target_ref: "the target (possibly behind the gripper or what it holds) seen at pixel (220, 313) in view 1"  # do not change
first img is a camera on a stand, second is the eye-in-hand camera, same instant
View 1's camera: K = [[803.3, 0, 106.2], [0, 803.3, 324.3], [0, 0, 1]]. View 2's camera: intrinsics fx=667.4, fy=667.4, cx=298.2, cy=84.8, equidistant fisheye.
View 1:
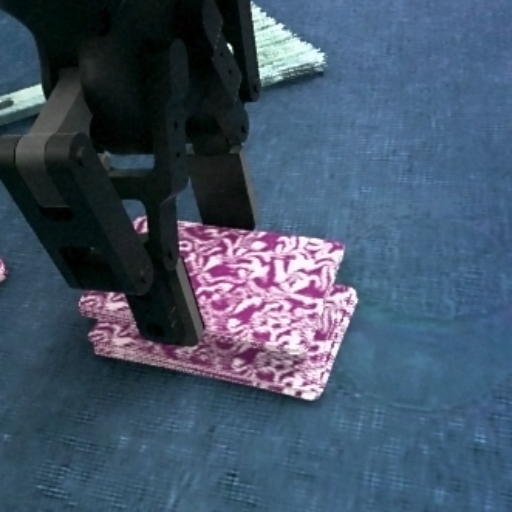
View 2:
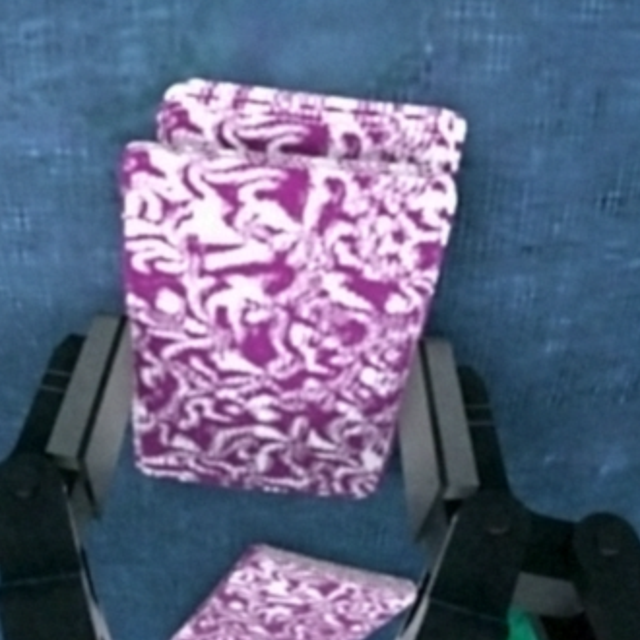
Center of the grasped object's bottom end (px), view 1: (211, 283)
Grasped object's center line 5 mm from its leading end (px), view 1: (210, 273)
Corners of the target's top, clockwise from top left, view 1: (142, 250), (355, 286), (317, 393), (85, 341)
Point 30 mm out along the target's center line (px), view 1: (215, 254)
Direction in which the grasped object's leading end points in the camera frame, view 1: [0.19, 0.71, 0.68]
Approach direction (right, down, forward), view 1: [0.16, 0.71, 0.68]
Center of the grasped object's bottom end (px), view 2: (269, 345)
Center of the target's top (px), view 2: (294, 301)
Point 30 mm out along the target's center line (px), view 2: (287, 393)
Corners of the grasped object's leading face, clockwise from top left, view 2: (123, 138), (447, 165), (378, 482), (143, 461)
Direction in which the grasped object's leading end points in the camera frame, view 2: [0.03, -0.31, 0.95]
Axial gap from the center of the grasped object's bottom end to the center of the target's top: 11.2 mm
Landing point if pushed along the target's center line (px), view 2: (273, 314)
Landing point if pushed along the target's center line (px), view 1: (213, 304)
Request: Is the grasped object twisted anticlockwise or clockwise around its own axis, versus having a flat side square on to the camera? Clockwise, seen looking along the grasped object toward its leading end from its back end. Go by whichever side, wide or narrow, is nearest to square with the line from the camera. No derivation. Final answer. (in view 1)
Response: Clockwise
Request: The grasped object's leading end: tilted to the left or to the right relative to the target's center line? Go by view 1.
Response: Right
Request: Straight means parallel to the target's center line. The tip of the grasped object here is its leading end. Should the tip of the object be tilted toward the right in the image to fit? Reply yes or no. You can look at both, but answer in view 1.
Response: no
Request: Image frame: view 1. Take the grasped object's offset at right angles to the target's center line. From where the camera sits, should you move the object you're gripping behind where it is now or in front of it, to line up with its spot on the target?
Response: In front
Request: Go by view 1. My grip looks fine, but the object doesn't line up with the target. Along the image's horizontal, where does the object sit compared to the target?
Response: To the left of it.
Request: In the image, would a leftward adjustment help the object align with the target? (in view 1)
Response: No
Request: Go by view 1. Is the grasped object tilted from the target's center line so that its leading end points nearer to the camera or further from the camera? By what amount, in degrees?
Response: 0 degrees
